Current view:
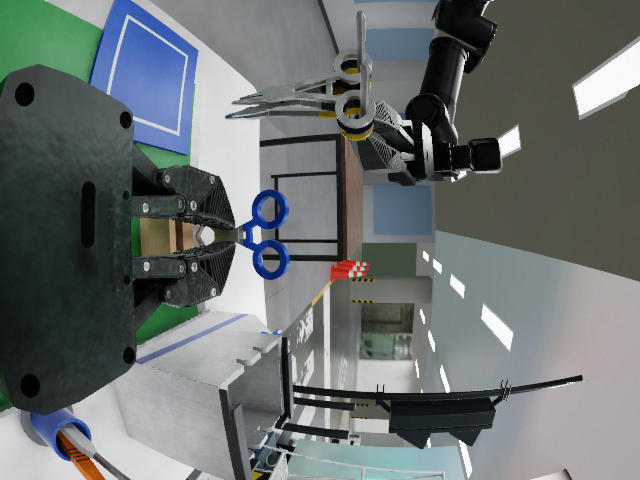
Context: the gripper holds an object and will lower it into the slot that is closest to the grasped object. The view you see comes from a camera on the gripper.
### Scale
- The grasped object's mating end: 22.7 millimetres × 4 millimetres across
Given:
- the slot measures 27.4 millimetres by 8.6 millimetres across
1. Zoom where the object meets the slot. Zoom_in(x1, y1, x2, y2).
zoom_in(140, 170, 280, 310)
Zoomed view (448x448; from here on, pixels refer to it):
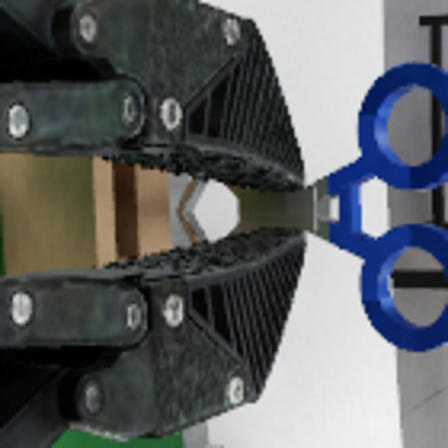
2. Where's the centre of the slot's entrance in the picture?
[125, 202]
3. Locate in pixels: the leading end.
[181, 211]
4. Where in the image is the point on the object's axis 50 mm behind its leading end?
[342, 208]
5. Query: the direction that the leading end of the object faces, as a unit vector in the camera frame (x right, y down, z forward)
[-0.94, 0.01, 0.33]
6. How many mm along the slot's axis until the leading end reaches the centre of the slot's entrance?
2.7 mm
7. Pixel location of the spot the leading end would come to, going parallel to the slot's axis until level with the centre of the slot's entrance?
[172, 212]
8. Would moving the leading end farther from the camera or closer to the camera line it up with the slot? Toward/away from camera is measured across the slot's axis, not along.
closer
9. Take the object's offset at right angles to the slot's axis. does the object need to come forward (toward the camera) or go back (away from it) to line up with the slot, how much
forward, 18.6 mm
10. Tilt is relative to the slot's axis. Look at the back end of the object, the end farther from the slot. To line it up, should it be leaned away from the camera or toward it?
Away
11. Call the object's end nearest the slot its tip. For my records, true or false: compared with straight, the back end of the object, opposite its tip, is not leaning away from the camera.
True
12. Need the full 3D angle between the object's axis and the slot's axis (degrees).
6°
